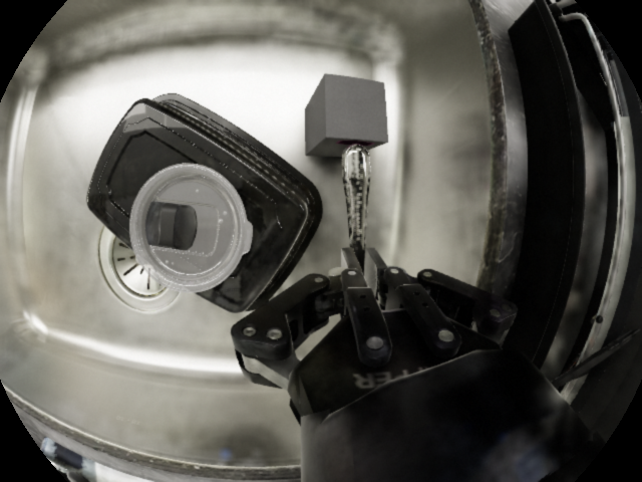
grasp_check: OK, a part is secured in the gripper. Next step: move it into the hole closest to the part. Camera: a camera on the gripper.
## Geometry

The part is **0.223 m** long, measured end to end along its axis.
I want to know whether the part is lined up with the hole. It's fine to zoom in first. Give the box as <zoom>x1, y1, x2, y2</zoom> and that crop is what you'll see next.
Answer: <zoom>290, 100, 410, 220</zoom>
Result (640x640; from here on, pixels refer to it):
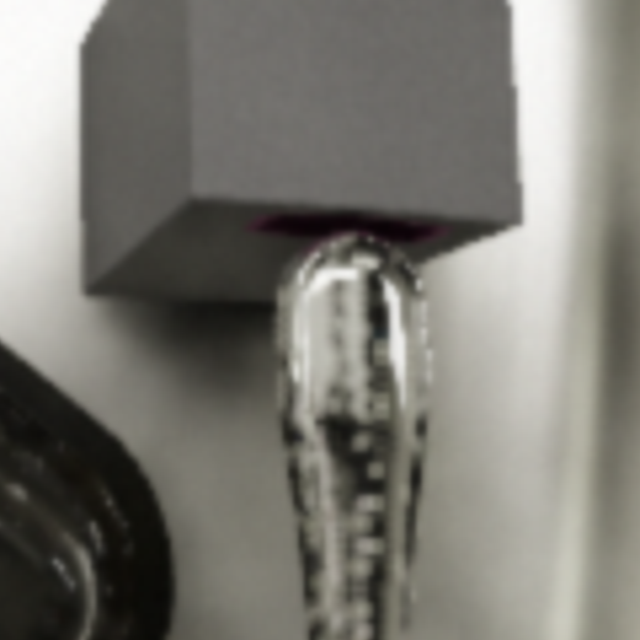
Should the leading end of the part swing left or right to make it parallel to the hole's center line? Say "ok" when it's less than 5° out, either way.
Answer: ok
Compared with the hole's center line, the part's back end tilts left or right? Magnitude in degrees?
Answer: Right, 1°
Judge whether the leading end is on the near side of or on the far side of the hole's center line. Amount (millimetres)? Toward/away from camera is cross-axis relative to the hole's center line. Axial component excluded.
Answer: Hard to tell from this view: somewhere between 13.0 mm to the near side and 1.0 mm to the far side. A closer look or another angle would help.
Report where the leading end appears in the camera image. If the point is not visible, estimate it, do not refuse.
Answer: (350, 234)
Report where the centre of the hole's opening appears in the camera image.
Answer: (349, 228)
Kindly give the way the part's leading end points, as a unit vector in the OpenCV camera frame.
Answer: [-0.03, -0.98, -0.20]
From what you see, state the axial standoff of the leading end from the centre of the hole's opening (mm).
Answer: 1.7 mm
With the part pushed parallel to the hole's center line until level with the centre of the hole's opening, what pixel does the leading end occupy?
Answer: (349, 222)
